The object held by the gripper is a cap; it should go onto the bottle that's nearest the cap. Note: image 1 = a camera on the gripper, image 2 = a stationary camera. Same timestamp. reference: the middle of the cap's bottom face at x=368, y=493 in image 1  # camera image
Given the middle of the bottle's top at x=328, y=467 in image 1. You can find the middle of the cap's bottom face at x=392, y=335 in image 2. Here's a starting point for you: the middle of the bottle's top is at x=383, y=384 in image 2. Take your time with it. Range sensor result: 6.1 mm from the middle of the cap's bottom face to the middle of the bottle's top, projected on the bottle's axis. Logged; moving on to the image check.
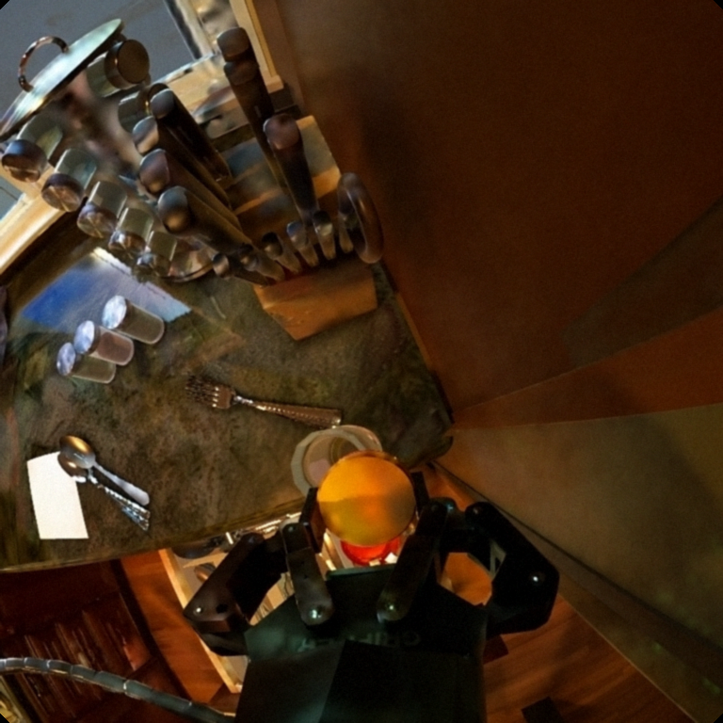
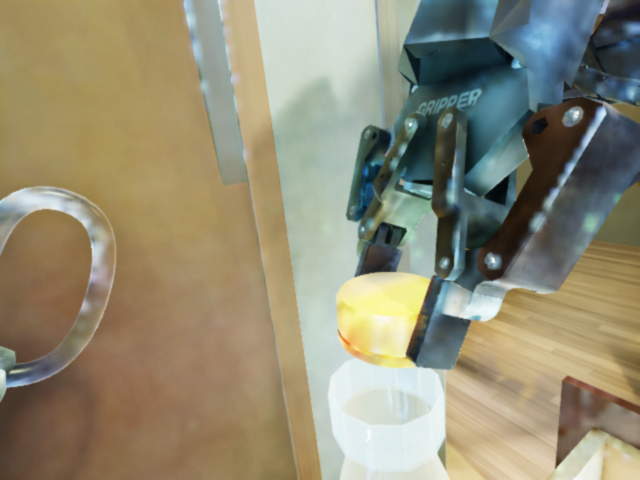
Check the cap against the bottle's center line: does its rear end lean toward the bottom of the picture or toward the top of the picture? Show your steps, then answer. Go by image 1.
Leading end at x=368, y=493
20 mm back along its center line: x=366, y=501
If it were straight, that would be at x=365, y=500
The difference has a component of 1.3 px toward the bottom of the picture
At about 1.82 px/mm, that's 1.3 / 1.82 = 0.7 mm
Its rear end leans asin(0.7 / 20) = 2° that way, so its leading end points toward the top of the picture
Final answer: down
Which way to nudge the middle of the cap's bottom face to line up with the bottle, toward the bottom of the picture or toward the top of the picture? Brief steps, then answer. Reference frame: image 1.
Leading end at x=368, y=493, bottle at x=328, y=467
Gap along the axis ≈ 6.1 mm
Pushed straight on, it lands at x=369, y=491
Its miss has a component of 23.0 px toward the bottom of the picture
Scale that way ≈ 1.62 px/mm
Offset = 23.0 / 1.62 = 14.2 mm
Final answer: up
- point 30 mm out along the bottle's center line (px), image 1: x=318, y=473
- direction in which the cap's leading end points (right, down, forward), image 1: [0.08, 0.16, 0.98]
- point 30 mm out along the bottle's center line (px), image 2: x=379, y=321
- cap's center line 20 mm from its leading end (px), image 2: x=391, y=298
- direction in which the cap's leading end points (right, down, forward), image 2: [0.08, 0.96, 0.26]
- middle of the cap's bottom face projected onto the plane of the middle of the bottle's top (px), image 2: x=392, y=346
